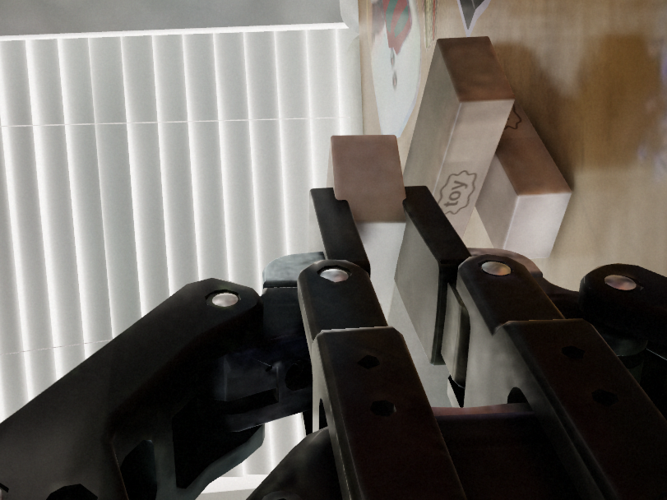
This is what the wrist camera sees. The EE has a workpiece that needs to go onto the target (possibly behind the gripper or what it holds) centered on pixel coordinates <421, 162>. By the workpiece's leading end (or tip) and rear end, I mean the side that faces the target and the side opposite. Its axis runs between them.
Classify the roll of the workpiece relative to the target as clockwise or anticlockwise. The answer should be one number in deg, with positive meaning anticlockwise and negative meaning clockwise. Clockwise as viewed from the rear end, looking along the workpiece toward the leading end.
1
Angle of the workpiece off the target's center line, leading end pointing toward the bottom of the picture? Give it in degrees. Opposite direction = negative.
3
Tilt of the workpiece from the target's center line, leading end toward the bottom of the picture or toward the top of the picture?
Down
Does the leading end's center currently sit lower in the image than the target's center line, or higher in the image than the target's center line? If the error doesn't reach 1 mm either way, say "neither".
Lower
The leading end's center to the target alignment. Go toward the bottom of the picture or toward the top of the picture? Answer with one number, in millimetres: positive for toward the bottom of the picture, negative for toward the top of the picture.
-29.2
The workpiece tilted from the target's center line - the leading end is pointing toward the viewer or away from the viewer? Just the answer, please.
Toward
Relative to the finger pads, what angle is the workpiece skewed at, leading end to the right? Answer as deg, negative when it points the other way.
87
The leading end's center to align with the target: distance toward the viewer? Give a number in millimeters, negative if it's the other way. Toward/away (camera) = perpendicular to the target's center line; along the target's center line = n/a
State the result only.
-35.3
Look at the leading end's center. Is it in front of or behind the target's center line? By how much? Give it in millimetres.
In front, 35.3 mm
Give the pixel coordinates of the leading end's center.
(383, 274)
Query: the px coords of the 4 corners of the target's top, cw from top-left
(436, 35), (460, 101), (408, 268), (393, 206)
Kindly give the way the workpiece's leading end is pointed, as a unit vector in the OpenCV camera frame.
[1.00, -0.01, 0.01]
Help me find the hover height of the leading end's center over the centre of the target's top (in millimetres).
21.7 mm
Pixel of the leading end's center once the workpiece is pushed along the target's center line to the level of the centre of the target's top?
(468, 268)
